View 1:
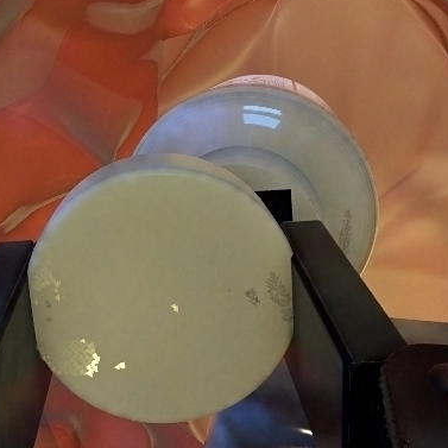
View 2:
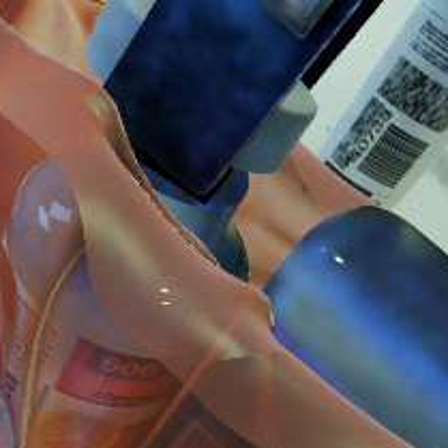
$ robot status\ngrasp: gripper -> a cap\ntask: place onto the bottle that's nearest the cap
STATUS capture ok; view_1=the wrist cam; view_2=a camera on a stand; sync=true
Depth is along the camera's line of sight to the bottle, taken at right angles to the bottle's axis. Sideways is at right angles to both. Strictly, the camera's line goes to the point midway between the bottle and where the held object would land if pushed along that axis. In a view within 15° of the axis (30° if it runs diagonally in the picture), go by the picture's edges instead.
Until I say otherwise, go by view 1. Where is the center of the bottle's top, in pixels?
(235, 249)
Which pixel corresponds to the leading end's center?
(162, 274)
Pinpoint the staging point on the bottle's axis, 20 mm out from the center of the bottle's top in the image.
(223, 291)
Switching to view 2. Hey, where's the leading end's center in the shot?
(187, 104)
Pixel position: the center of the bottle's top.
(180, 153)
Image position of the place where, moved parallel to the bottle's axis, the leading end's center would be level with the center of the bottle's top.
(154, 171)
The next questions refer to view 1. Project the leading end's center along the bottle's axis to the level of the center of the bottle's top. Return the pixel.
(178, 245)
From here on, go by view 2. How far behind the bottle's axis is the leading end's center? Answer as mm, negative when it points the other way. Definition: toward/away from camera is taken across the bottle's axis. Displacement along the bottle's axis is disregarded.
-10.0
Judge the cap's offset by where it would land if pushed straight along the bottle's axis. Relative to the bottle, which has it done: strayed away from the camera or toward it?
toward
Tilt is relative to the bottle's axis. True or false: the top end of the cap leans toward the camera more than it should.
False
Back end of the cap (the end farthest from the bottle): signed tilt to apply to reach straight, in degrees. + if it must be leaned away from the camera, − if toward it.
-11.4°
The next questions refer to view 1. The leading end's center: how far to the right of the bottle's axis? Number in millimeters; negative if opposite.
-9.8
